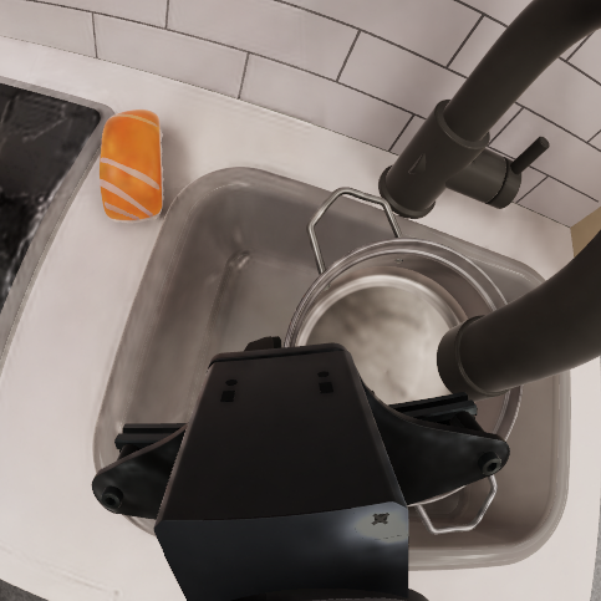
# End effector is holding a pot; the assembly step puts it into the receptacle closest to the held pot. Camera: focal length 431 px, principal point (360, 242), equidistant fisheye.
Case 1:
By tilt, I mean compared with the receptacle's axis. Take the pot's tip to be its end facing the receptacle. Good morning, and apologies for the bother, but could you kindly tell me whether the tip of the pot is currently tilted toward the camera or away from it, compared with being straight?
Away
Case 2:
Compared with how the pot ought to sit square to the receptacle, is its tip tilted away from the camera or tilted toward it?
Away from the camera
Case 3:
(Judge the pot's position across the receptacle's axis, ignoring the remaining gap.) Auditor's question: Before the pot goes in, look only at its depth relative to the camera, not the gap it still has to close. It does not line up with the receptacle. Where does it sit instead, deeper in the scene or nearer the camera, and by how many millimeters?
Nearer the camera, 10.7 mm
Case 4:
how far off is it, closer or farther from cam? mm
closer, 10.7 mm
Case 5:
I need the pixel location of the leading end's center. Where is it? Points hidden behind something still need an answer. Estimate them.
(385, 371)
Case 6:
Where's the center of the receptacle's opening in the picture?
(391, 377)
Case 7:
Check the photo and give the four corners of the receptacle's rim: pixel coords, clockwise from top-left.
(208, 165), (557, 283), (555, 543), (101, 498)
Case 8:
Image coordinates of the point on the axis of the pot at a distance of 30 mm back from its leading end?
(419, 373)
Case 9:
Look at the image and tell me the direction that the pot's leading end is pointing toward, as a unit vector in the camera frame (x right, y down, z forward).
[-0.35, 0.25, 0.90]
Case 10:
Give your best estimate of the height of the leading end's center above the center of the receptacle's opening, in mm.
18.5 mm
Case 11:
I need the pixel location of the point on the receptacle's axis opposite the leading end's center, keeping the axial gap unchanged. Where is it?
(409, 370)
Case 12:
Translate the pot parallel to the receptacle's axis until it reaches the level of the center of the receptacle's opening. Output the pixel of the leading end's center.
(369, 378)
